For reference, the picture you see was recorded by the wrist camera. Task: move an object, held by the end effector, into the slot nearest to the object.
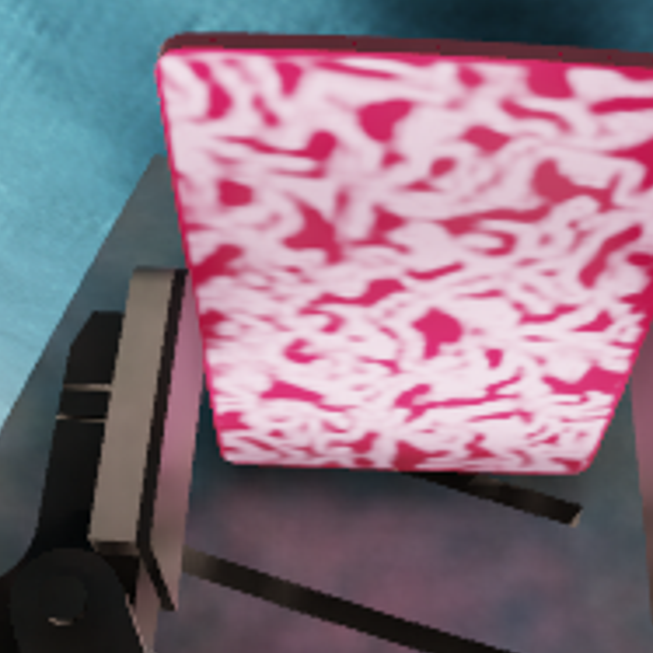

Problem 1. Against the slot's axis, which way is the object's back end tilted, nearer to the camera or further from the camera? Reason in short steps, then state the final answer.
If it were straight, the object would be seen about 28° from end-on
It's seen about 27° from end-on
Its back end leans 28 - 27 = 1° nearer to the camera, so its leading end points further from the camera
Answer: Nearer
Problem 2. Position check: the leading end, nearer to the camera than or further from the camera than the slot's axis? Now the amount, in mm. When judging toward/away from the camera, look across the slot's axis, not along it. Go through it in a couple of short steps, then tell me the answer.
Leading end at (405, 463), slot at (405, 462)
Gap along the axis ≈ 4.6 mm
Pushed straight in, it lands at (401, 476)
Its miss has a component of 14.8 px nearer to the camera
Scale that way ≈ 5.38 px/mm
Offset = 14.8 / 5.38 = 2.8 mm
Answer: 2.8 mm nearer
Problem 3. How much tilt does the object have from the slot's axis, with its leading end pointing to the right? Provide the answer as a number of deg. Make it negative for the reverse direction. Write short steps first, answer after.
Leading end at (405, 463)
50 mm back along its center line: (428, 281)
If it were straight, that would be at (460, 277)
The difference has a component of 29.6 px to the left
At about 8.18 px/mm, that's 29.6 / 8.18 = 3.6 mm
Its back end leans asin(3.6 / 50) = 4° that way, so its leading end points to the right
Answer: +4
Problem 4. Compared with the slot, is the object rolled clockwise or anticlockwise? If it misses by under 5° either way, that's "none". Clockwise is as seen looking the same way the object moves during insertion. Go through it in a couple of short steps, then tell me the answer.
Across its leading end, its midline runs from (227, 456) to (581, 468)
Matched to the slot, that would run from (237, 415) to (578, 511)
So it's rolled about 16° anticlockwise
Answer: Anticlockwise
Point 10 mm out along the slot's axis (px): (414, 433)
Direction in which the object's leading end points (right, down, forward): [-0.03, 0.54, 0.84]
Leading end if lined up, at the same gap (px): (409, 449)
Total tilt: 5°
